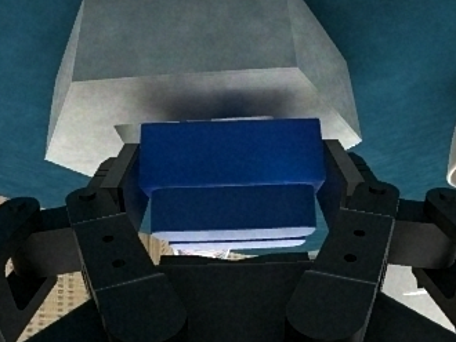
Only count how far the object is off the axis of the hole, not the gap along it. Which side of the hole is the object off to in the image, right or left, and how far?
Right, 13.8 mm

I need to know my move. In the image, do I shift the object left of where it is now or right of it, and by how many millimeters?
Left of it, 13.8 mm

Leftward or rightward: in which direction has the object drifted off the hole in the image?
Rightward

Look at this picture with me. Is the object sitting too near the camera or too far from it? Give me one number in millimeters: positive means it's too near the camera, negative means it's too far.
+24.8 mm

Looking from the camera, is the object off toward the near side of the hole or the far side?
Near side

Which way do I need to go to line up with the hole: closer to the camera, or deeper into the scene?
Deeper into the scene.

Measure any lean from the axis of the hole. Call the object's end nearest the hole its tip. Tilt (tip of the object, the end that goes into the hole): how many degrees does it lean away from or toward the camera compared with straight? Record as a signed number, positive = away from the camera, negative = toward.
-4°

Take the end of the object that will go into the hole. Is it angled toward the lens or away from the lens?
Toward the lens

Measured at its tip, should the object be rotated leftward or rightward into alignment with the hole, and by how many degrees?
Leftward, 2°

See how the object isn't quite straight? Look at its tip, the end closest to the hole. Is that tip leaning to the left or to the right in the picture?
Right

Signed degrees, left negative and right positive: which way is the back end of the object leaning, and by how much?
-2°
